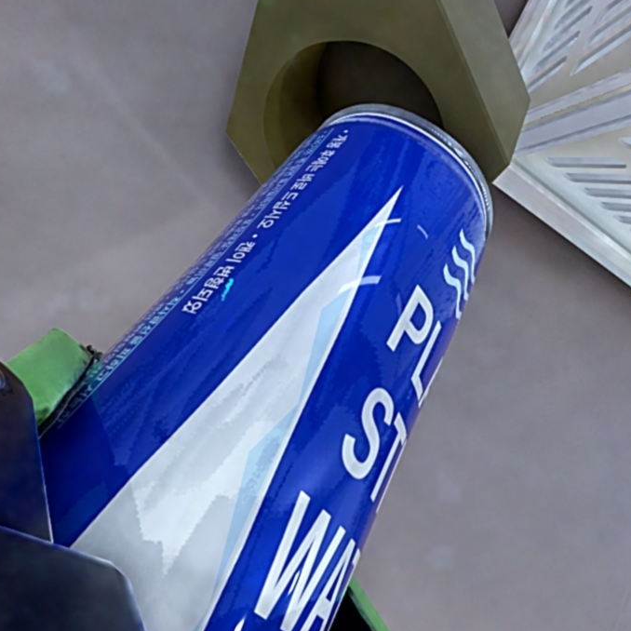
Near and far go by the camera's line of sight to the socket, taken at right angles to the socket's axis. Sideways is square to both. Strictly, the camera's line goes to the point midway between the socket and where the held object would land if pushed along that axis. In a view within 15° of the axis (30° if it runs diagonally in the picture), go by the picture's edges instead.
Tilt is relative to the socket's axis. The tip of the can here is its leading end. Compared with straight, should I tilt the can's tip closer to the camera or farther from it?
Farther from the camera.

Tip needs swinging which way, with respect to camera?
Away from the camera.

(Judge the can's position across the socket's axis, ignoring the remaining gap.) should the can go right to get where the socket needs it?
no
